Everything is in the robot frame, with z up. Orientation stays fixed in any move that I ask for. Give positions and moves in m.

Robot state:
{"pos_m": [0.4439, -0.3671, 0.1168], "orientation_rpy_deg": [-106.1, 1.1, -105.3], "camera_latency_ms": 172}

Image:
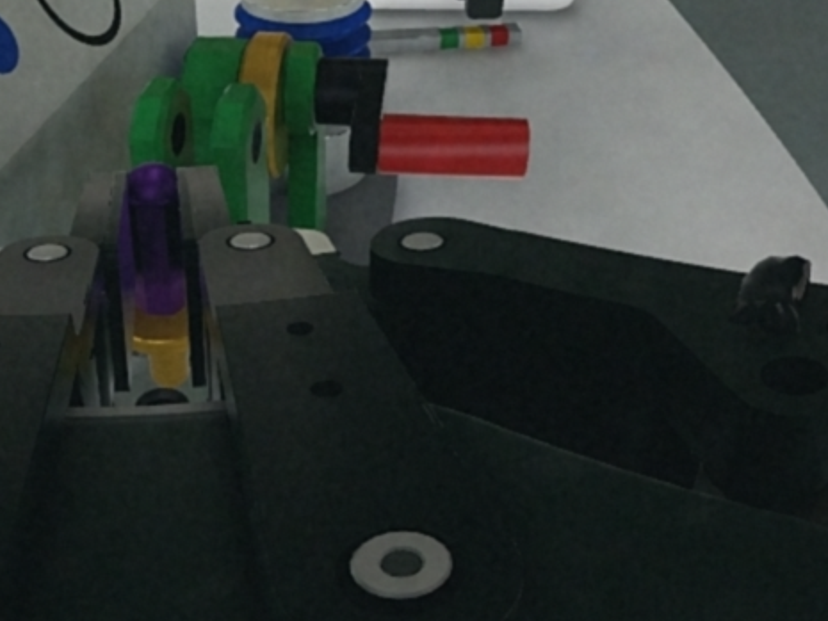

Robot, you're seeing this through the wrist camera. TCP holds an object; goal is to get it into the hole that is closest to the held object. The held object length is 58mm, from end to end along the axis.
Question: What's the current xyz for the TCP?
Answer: [0.4439, -0.3671, 0.1168]
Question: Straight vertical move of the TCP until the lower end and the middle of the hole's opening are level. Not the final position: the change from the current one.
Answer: [0.0000, 0.0000, -0.0145]
